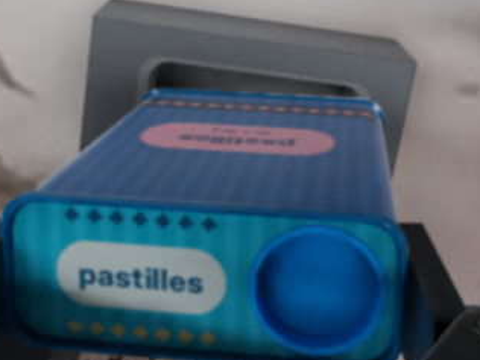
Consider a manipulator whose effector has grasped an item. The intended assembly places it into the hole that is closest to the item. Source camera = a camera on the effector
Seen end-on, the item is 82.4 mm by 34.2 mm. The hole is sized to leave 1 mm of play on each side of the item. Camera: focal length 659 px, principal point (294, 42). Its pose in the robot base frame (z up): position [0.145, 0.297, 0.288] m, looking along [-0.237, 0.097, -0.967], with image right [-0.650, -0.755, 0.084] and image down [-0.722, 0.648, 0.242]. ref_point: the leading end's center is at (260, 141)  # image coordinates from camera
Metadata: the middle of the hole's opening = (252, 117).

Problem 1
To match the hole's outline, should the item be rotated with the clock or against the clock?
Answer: with
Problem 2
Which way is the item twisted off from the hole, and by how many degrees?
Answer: Counterclockwise, 8°
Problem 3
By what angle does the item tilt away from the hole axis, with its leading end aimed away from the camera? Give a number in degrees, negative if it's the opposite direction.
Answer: 5
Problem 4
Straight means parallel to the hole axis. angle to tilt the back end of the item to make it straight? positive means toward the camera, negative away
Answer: -5°
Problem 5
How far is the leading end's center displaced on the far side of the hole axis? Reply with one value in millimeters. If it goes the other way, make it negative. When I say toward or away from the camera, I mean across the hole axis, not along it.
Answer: -6.0
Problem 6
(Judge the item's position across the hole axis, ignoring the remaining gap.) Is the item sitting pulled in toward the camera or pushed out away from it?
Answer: Pulled in toward the camera, 6.0 mm.
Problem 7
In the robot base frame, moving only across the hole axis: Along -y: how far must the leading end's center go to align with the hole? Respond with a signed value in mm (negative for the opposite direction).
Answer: -5.4
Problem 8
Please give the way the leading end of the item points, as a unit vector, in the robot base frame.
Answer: [-0.17, -0.07, -0.98]
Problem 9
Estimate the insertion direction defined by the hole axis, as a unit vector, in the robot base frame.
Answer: [0.00, 0.00, -1.00]
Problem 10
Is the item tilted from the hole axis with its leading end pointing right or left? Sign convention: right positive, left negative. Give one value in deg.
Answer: 9
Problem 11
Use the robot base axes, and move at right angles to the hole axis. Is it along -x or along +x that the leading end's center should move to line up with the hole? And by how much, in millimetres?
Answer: -x, 3.4 mm
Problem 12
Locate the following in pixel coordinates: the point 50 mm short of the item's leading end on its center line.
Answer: (234, 200)
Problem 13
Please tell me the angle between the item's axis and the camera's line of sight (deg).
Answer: 20°
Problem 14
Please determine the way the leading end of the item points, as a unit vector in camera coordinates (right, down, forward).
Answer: [0.08, -0.16, 0.98]
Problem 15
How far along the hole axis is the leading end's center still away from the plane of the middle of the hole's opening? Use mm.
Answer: 39.8 mm
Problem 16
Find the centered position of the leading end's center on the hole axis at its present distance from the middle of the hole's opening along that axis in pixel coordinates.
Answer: (255, 158)
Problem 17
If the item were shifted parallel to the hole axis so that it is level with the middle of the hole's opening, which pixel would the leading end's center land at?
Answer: (257, 102)
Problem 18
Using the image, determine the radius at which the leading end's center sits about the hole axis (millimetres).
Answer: 6.3 mm
